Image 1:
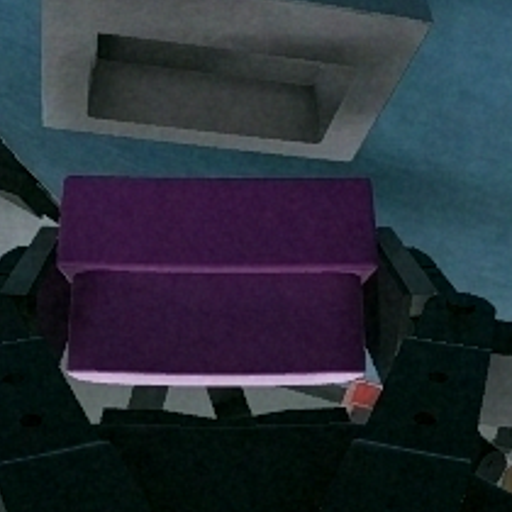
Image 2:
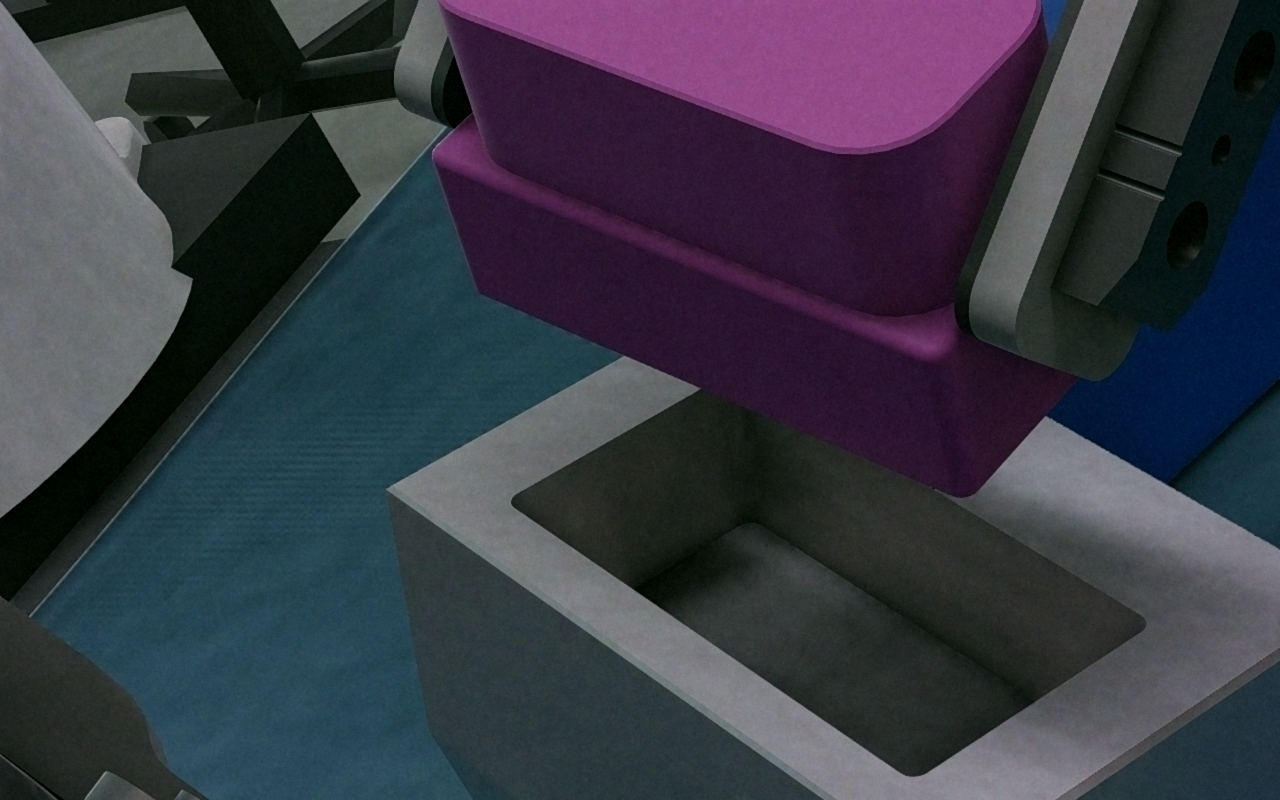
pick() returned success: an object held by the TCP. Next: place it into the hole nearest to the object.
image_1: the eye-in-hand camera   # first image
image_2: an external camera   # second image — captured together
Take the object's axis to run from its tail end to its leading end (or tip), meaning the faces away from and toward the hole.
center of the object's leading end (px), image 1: (216, 203)
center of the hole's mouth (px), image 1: (217, 93)
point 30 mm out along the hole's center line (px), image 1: (216, 197)
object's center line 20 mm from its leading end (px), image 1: (216, 292)
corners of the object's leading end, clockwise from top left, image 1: (62, 174), (373, 176), (343, 223), (86, 222)
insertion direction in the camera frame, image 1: [0.02, -0.78, 0.63]
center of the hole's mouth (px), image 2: (817, 559)
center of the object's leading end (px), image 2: (804, 292)
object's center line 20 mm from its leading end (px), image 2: (765, 140)
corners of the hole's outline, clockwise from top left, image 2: (504, 500), (735, 369), (1154, 623), (913, 782)
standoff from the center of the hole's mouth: 32 mm
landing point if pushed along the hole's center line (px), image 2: (828, 551)
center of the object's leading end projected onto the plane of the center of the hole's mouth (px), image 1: (217, 89)
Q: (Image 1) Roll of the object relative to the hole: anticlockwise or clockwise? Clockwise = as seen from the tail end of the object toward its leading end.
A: anticlockwise
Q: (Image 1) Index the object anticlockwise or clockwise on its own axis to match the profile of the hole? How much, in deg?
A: 10 degrees clockwise
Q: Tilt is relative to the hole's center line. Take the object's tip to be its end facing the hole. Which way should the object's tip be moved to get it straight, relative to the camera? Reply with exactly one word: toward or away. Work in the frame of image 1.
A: away
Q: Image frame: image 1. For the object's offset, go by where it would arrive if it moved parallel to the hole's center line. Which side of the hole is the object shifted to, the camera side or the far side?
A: The camera side, 2 mm.
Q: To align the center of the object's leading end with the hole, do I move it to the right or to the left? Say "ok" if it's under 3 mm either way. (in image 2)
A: ok
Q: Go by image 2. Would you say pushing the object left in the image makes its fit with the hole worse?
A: No
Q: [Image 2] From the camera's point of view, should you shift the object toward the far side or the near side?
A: The near side
